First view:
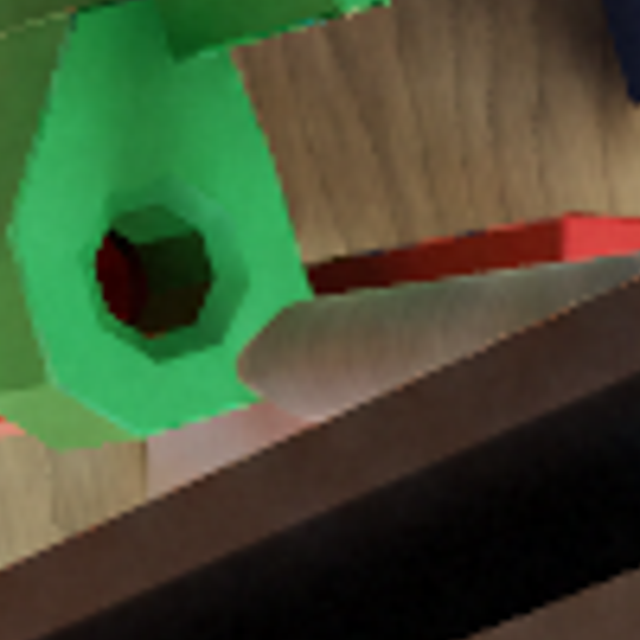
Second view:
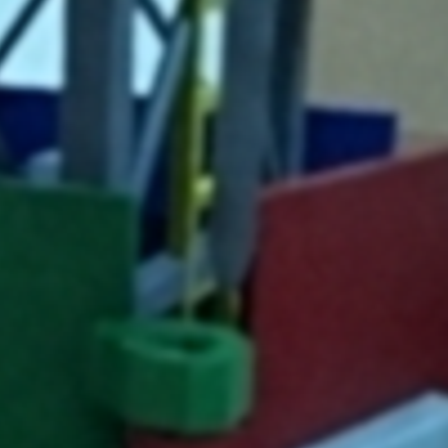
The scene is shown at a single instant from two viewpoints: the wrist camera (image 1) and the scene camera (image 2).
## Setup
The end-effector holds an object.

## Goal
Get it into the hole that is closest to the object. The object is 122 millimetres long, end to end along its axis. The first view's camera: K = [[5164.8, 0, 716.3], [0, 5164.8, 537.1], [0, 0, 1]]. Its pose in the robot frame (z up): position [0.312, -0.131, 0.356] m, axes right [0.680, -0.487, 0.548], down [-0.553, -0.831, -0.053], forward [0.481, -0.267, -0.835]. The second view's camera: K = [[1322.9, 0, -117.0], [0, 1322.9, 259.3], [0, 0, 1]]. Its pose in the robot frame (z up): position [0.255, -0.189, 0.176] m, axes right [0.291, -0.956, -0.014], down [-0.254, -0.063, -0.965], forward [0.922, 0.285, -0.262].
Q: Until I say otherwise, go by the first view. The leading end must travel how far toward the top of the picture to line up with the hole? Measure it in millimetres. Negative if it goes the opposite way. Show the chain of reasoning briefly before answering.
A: Leading end at (253,366), hole at (165,268)
Gap along the axis ≈ 7.8 mm
Pushed straight in, it lands at (181,379)
Its miss has a component of 111.9 px toward the bottom of the picture
Scale that way ≈ 19.45 px/mm
Offset = 111.9 / 19.45 = 5.8 mm
So: 5.8
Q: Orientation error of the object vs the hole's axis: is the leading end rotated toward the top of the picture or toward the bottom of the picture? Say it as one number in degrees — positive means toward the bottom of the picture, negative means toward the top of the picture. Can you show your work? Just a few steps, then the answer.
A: Leading end at (253,366)
20 mm back along its center line: (459,341)
If it were straight, that would be at (454,332)
The difference has a component of 9.2 px toward the bottom of the picture
At about 21.28 px/mm, that's 9.2 / 21.28 = 0.4 mm
Its tail end leans asin(0.4 / 20) = 1° that way, so its leading end points toward the top of the picture
So: -1
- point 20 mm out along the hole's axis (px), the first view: (355,228)
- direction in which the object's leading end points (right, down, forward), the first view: [-0.56, 0.03, 0.83]
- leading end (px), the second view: (226,293)
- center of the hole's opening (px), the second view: (184,340)
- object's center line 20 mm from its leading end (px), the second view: (238,141)
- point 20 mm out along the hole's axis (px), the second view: (191,195)
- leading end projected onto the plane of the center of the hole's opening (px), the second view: (222,349)
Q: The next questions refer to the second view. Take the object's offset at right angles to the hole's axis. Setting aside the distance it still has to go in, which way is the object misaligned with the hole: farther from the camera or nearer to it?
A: Nearer
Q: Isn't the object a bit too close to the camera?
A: Yes
